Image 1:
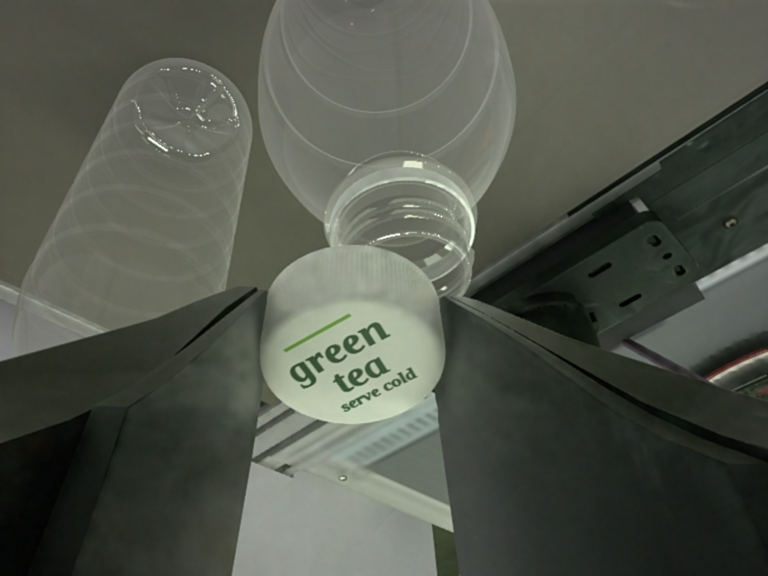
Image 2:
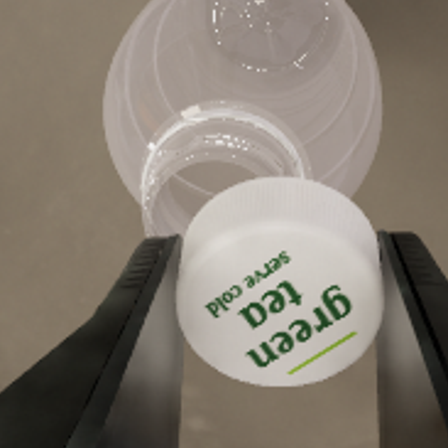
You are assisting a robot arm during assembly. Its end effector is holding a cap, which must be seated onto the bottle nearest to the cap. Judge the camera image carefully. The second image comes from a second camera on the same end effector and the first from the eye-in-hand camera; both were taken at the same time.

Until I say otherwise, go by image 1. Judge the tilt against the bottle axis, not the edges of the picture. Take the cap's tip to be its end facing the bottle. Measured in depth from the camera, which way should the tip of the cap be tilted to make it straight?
Toward the camera

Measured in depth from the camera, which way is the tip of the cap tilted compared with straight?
Away from the camera

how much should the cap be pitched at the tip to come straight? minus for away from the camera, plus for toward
+7°

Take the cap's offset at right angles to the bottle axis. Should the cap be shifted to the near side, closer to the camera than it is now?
No

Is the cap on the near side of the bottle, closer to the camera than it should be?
Yes

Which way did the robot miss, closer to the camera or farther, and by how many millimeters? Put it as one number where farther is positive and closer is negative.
-3 mm

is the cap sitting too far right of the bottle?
no
